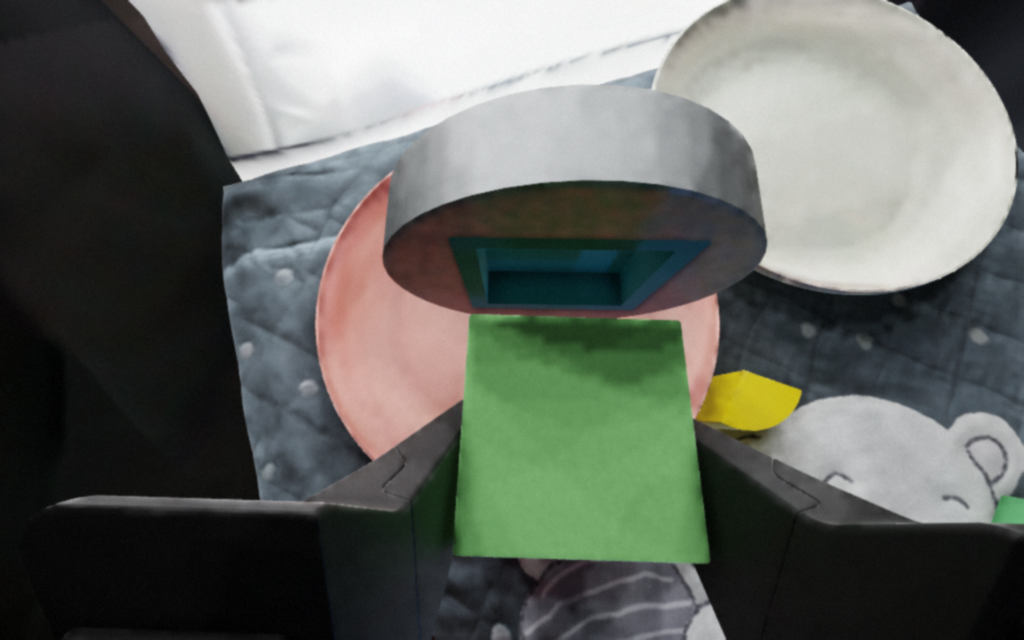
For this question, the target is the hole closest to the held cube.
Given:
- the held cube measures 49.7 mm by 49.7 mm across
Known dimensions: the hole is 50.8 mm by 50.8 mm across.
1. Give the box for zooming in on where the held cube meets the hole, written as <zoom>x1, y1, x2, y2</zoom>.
<zoom>240, 90, 790, 640</zoom>
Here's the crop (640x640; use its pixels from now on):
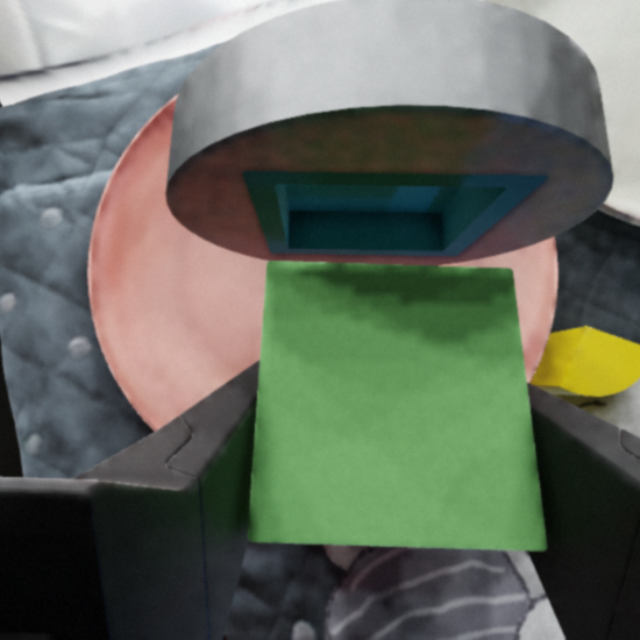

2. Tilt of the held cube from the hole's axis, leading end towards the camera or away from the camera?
away

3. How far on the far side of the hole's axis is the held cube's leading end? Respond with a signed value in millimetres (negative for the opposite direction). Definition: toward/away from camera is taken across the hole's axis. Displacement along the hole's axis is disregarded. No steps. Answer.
-4

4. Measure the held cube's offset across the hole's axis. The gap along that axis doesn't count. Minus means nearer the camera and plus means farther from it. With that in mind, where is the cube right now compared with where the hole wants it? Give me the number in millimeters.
-4 mm

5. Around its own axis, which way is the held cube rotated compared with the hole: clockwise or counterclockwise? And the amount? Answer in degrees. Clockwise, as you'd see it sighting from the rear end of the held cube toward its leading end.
0°

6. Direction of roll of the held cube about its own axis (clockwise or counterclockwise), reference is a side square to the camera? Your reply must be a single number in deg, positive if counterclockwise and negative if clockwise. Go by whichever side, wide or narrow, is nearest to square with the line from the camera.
-8

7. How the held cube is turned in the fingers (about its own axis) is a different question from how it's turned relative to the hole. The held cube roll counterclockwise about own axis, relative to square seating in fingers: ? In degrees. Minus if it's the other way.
-1
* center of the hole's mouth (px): [375, 224]
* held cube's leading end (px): [374, 297]
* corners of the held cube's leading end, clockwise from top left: [266, 259], [514, 266], [445, 322], [281, 317]
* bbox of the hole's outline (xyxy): [274, 184, 507, 250]
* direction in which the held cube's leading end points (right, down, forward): [0.03, -0.94, 0.34]
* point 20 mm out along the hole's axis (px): [377, 296]
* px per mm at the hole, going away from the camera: 1.2
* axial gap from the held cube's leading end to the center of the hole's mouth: 21 mm
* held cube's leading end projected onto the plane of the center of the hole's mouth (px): [373, 218]
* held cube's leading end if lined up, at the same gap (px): [377, 299]
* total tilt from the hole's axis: 6°
